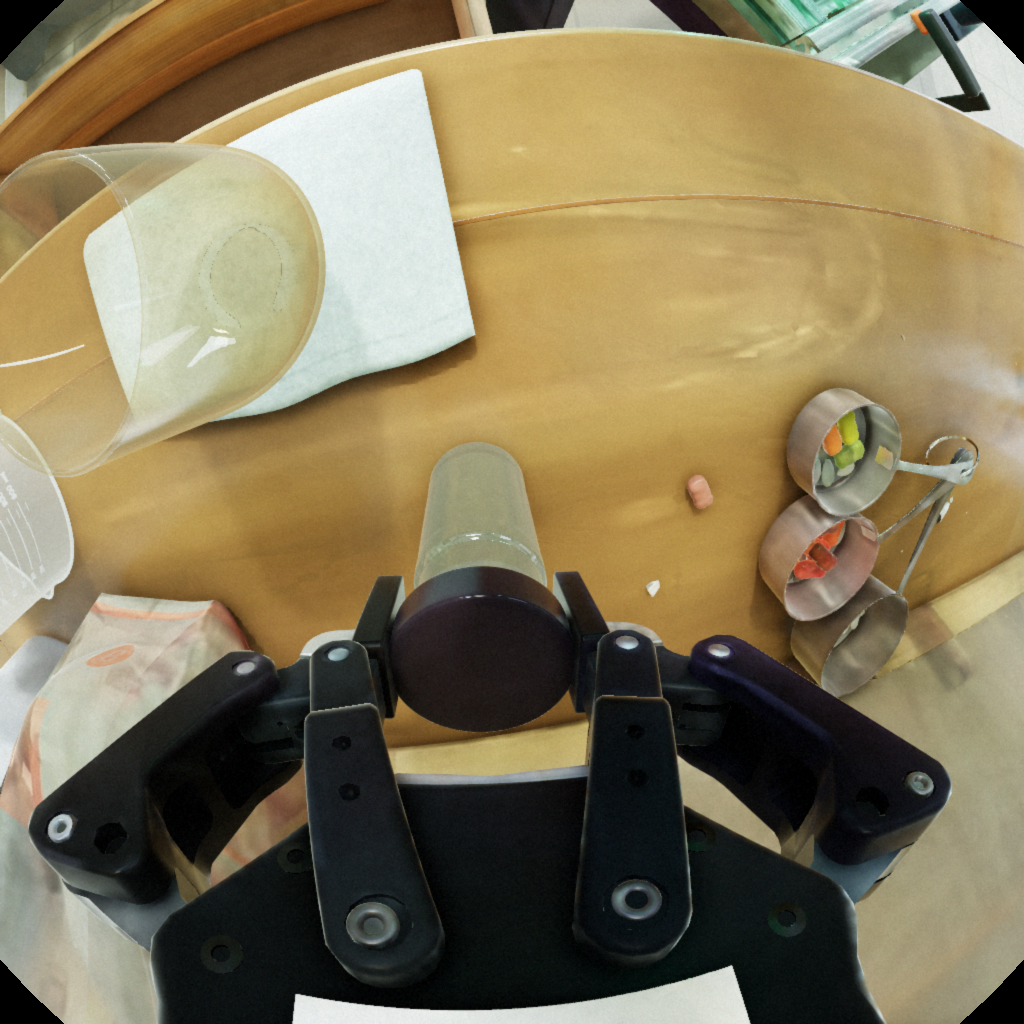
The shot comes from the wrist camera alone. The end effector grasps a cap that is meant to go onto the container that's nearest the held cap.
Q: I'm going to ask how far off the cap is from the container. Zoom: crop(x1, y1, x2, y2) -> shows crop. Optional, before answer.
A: crop(360, 460, 640, 740)
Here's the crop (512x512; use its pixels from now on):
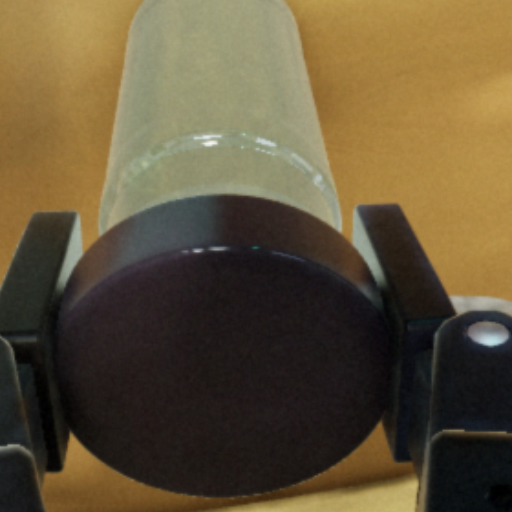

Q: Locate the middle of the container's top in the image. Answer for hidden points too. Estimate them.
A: [222, 281]

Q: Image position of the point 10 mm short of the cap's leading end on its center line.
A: [223, 380]

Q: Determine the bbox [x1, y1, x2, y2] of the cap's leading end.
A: [60, 192, 381, 440]

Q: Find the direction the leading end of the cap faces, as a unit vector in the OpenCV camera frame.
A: [-0.08, -0.41, 0.91]

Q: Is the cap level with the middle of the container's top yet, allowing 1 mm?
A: no

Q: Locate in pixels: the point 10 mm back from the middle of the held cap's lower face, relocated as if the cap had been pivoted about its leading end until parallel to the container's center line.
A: [223, 385]

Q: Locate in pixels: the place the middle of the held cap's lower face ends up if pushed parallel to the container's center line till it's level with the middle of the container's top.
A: [218, 242]

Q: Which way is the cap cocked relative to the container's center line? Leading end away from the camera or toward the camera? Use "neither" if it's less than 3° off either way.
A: away

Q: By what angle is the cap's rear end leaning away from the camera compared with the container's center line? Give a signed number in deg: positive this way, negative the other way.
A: -5.3

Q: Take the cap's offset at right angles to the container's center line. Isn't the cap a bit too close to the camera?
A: Yes

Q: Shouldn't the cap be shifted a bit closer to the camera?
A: No
